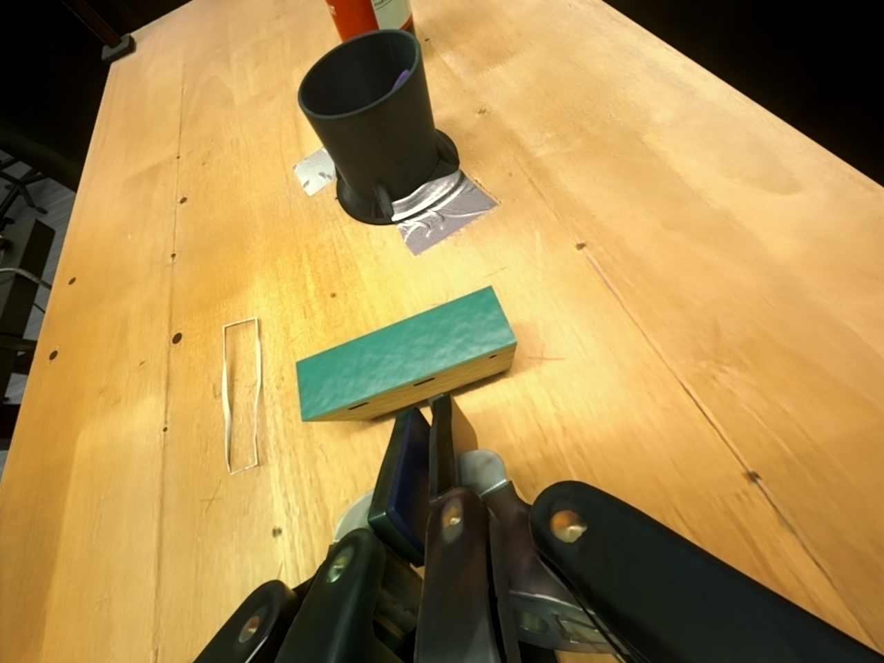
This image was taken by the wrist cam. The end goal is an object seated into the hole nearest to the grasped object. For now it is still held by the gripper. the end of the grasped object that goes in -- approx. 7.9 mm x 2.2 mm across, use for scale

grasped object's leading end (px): (435, 394)
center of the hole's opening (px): (424, 382)
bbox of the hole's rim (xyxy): [412, 377, 435, 386]
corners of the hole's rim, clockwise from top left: (412, 385), (433, 377), (435, 378), (415, 386)
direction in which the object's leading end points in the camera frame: [-0.29, -0.87, 0.39]
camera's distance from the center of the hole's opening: 10.9 cm
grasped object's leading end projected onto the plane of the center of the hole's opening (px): (430, 377)
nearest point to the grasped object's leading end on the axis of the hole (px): (428, 398)
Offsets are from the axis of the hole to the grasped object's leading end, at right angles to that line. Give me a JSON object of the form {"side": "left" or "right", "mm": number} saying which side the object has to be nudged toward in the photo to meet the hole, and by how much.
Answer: {"side": "left", "mm": 3}
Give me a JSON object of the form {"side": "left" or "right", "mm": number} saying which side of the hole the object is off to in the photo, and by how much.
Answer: {"side": "right", "mm": 3}
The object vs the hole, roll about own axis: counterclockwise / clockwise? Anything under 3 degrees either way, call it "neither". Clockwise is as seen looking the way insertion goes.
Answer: counterclockwise
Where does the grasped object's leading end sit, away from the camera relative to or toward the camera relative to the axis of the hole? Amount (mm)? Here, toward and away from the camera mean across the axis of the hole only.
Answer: toward, 4 mm
